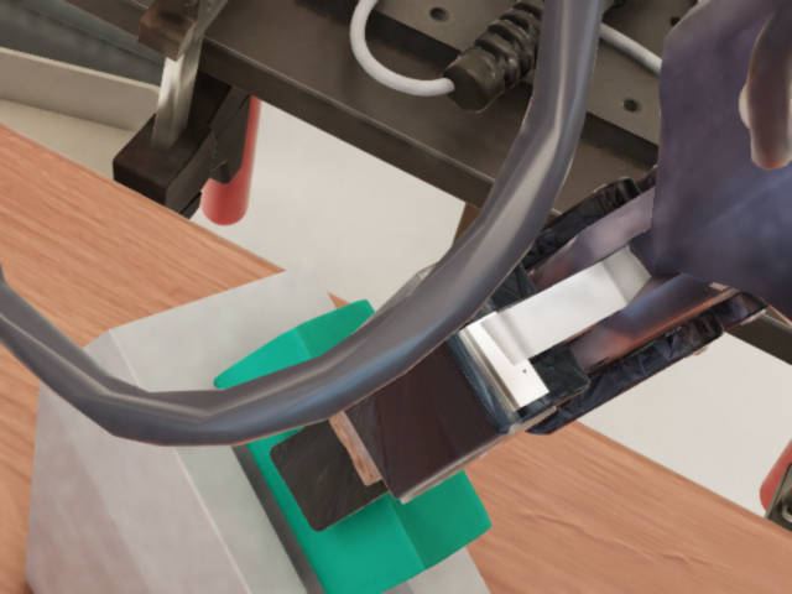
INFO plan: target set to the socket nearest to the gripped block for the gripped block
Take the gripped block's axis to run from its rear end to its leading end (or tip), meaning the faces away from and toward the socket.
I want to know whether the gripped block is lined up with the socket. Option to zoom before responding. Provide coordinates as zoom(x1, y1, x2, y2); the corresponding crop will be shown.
zoom(50, 124, 520, 594)
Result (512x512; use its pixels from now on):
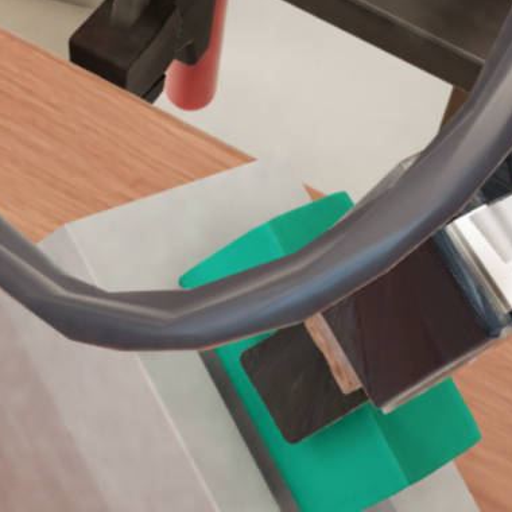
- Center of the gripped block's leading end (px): (284, 384)
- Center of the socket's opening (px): (286, 411)
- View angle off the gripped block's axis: 48°
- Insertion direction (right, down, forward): [-0.68, 0.44, 0.58]
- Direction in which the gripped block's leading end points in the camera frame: [-0.67, 0.43, 0.60]
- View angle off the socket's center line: 49°

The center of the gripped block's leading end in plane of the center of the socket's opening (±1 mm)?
Yes
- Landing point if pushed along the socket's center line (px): (281, 385)
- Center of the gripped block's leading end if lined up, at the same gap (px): (289, 409)

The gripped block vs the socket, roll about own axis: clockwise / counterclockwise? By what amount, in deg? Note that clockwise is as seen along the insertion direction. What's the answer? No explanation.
1° counterclockwise

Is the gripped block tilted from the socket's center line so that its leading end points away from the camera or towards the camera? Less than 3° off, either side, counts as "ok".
ok

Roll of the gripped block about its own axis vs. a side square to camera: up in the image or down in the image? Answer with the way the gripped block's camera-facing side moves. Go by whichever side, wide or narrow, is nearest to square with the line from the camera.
Up

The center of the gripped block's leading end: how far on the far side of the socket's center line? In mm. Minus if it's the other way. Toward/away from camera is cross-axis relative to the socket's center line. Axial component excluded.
2.4

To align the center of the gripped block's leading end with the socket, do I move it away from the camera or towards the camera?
Towards
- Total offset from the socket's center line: 5.7 mm
